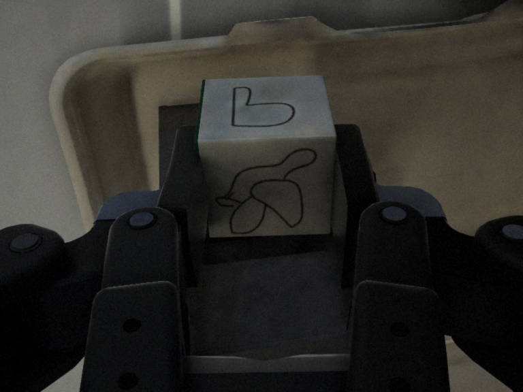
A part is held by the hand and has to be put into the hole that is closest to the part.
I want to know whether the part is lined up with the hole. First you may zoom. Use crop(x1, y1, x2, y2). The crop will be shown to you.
crop(180, 30, 430, 280)
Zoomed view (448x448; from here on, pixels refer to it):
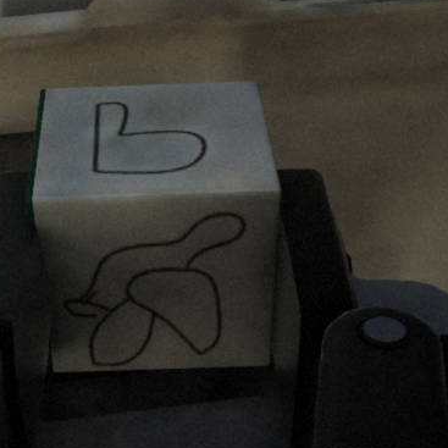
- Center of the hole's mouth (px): [138, 344]
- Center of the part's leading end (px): [156, 305]
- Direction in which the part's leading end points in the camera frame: [0.04, 0.77, 0.63]
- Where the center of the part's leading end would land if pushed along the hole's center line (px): [157, 337]
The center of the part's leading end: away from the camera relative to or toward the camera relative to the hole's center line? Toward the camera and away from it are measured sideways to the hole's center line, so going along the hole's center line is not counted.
Away
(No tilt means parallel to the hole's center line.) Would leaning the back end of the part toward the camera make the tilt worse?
Yes
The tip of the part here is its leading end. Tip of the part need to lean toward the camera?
Yes
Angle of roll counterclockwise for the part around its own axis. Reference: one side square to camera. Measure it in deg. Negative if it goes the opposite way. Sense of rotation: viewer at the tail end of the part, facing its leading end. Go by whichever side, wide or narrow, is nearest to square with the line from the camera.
-1
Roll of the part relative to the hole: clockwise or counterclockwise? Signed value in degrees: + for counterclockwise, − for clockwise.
-9
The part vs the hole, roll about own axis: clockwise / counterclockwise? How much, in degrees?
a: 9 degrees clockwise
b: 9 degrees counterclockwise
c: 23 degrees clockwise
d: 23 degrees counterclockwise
a
